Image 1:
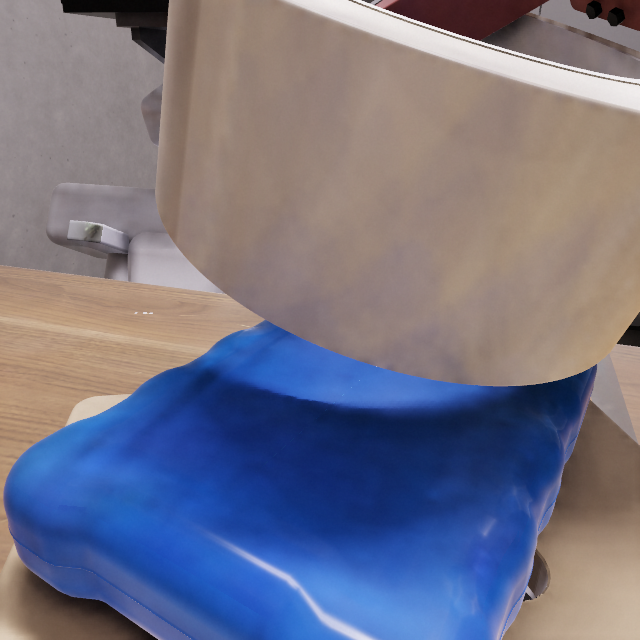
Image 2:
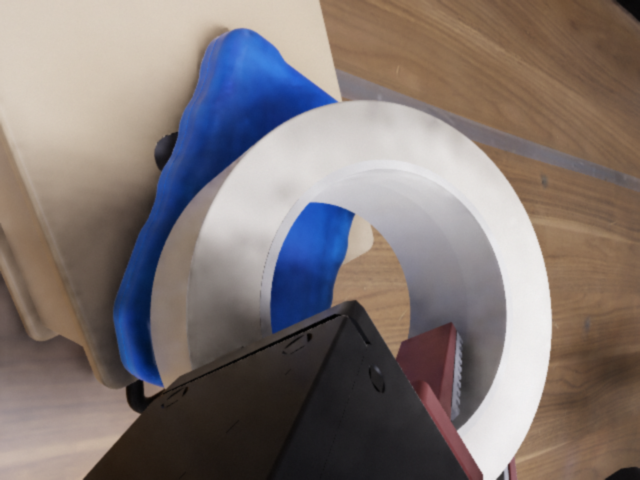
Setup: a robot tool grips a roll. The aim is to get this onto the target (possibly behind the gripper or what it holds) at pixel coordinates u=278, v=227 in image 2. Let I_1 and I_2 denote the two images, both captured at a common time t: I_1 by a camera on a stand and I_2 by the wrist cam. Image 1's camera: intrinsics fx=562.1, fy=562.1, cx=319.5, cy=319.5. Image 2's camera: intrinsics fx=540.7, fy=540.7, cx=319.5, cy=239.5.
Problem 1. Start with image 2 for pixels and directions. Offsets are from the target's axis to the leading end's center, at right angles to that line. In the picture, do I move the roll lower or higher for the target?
Move it higher in the picture.

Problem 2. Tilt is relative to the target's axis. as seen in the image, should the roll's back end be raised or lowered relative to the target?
it should be lowered.

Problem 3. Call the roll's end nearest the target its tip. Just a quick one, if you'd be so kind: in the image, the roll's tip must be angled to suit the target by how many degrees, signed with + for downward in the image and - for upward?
-7°

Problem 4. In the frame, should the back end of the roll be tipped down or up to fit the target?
down

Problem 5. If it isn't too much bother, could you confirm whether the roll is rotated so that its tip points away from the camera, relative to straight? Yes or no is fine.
Yes
